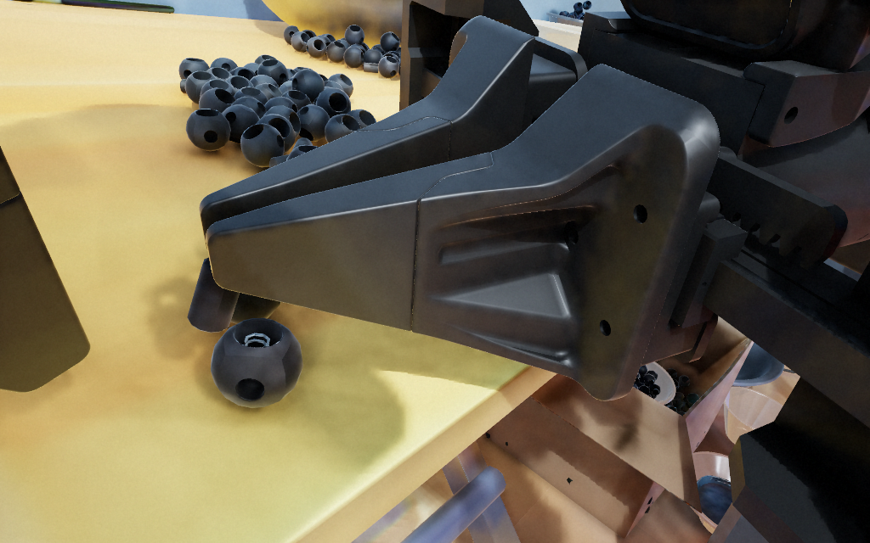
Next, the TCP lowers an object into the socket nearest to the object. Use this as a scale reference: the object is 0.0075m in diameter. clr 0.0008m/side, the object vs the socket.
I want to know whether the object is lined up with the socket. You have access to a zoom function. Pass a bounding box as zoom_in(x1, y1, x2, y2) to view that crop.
zoom_in(80, 170, 350, 440)
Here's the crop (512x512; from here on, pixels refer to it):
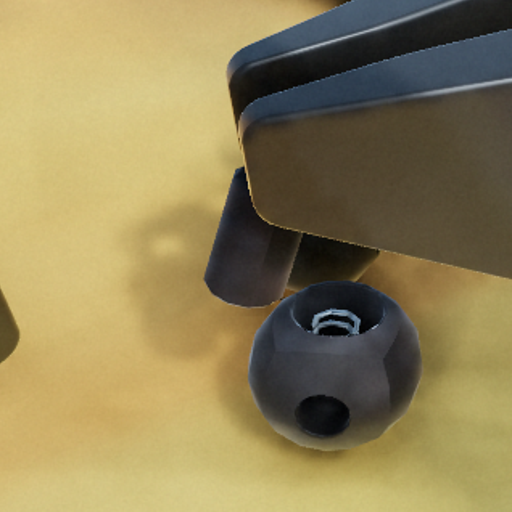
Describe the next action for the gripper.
Swing the object's tail end 14° left, pivoting on its bottom. Shift the object 9 mm right. Then push it straight in.
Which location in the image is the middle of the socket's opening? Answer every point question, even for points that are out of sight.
(339, 308)
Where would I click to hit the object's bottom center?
(243, 286)
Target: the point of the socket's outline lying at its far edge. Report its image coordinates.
(338, 283)
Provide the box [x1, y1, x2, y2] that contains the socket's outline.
[293, 284, 384, 334]
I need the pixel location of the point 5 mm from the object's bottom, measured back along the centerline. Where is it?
(256, 245)
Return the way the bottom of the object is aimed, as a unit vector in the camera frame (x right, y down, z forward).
[-0.40, 0.84, 0.38]
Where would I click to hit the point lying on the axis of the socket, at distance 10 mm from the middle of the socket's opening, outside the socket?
(342, 227)
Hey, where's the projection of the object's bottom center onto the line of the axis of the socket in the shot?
(340, 282)
